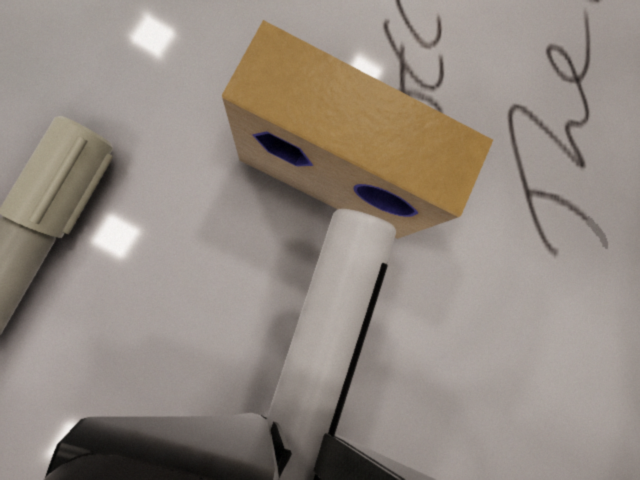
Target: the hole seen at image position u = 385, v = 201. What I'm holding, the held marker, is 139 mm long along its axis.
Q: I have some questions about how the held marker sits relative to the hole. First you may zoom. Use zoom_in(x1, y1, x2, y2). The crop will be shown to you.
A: zoom_in(90, 80, 480, 470)
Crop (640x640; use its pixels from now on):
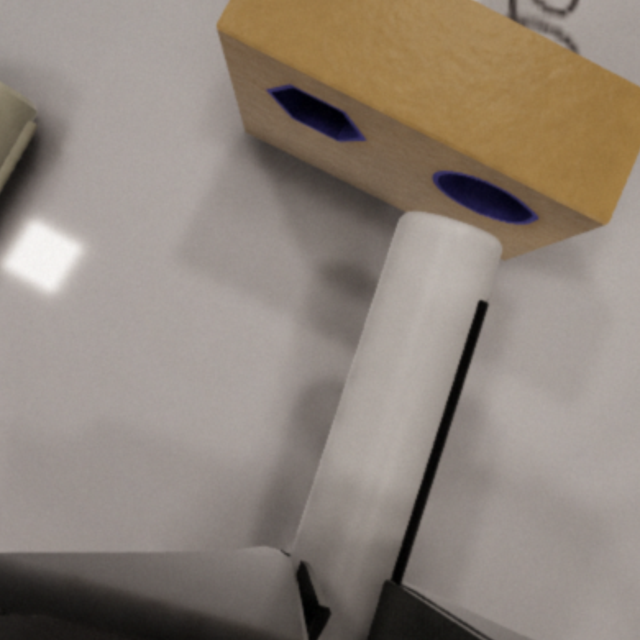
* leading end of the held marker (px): (453, 225)
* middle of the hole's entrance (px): (484, 199)
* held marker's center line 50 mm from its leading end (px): (355, 531)
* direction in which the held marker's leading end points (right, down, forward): [0.31, -0.95, 0.05]
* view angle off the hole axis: 73°
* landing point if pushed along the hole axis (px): (483, 160)
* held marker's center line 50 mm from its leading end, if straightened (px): (314, 524)
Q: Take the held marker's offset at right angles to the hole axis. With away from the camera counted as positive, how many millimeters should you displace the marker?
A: 19.0 mm
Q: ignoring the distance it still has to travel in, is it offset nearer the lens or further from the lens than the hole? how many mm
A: nearer the lens, 19.0 mm
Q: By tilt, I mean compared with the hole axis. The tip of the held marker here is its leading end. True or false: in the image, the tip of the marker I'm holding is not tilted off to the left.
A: False
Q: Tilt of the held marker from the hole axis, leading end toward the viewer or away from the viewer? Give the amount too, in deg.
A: toward, 6°
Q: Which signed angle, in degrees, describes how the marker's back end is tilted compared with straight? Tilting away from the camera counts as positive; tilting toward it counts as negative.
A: +6°
